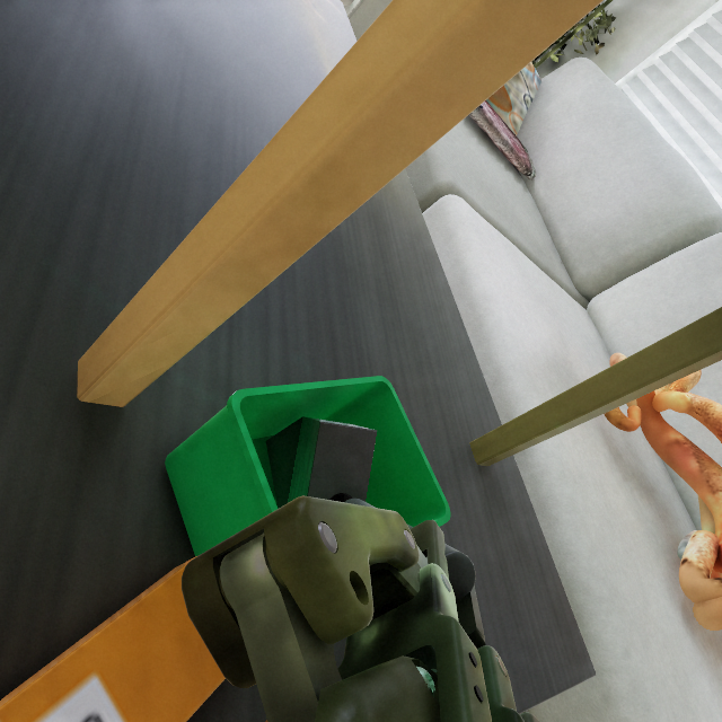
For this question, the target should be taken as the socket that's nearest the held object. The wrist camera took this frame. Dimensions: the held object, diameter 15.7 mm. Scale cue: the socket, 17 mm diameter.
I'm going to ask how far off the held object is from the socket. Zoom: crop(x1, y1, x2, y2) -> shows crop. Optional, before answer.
crop(280, 450, 400, 570)
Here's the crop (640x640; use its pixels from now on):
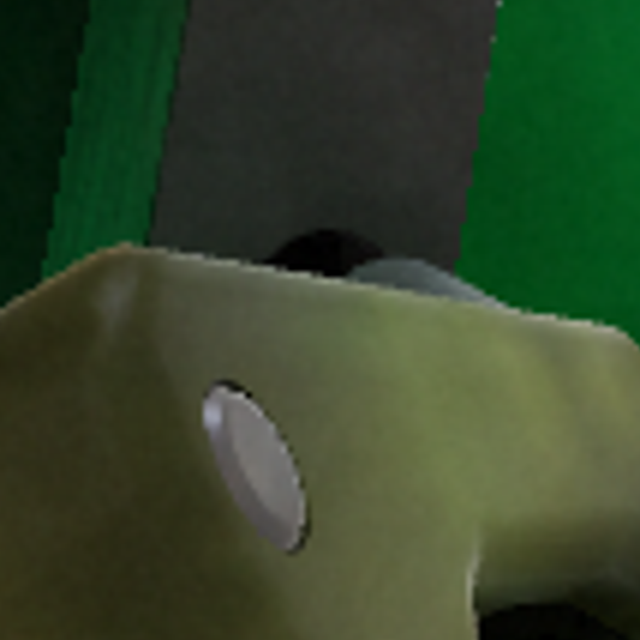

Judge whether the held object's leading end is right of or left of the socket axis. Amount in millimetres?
left, 1 mm

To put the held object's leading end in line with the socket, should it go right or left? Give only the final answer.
right

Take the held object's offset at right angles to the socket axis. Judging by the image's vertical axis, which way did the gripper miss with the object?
Up
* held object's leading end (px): (386, 340)
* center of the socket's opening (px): (326, 314)
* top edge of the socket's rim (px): (326, 228)
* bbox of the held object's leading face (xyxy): [307, 255, 464, 426]
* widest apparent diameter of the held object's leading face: 176 px
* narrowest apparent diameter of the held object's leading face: 156 px
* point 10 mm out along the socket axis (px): (353, 336)
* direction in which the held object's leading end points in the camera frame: [-0.32, 0.08, 0.94]
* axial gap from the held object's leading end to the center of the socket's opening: 27 mm
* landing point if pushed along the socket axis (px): (312, 281)
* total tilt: 2.3 deg
